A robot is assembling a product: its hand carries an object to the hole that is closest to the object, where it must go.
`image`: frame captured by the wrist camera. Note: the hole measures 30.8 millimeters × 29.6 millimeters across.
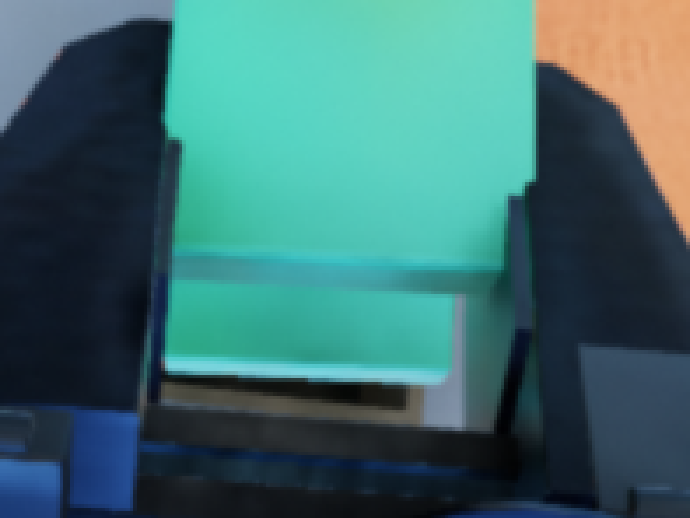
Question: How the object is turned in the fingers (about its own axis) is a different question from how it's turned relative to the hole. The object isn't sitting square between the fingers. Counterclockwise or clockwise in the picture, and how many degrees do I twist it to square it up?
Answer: Clockwise, 2°

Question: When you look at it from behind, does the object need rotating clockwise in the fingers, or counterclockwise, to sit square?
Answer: clockwise

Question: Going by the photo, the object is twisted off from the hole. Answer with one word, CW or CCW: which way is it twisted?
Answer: CCW

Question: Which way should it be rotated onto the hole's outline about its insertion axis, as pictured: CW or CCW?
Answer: CW

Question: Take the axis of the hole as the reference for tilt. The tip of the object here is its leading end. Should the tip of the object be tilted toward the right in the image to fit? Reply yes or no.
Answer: no

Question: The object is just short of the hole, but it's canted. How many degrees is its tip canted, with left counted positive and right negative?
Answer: -13°

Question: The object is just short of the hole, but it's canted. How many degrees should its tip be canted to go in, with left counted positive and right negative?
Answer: +13°
